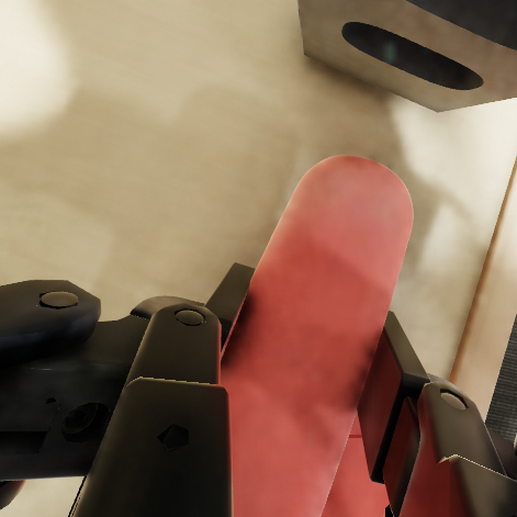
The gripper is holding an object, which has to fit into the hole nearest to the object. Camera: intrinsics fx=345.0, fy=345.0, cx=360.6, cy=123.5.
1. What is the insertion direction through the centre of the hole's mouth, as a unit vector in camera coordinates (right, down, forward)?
[0.37, -0.92, 0.09]
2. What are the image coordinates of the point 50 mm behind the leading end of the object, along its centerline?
(306, 329)
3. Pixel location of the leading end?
(372, 159)
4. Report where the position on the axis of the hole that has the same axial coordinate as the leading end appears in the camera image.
(370, 159)
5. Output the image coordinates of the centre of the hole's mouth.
(410, 59)
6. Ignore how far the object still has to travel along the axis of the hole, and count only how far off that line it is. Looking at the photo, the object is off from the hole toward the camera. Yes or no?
No
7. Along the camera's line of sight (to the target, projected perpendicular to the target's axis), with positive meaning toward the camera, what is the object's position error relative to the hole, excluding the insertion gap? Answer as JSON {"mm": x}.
{"mm": -10.3}
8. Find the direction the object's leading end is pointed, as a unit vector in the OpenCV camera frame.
[0.37, -0.93, 0.09]
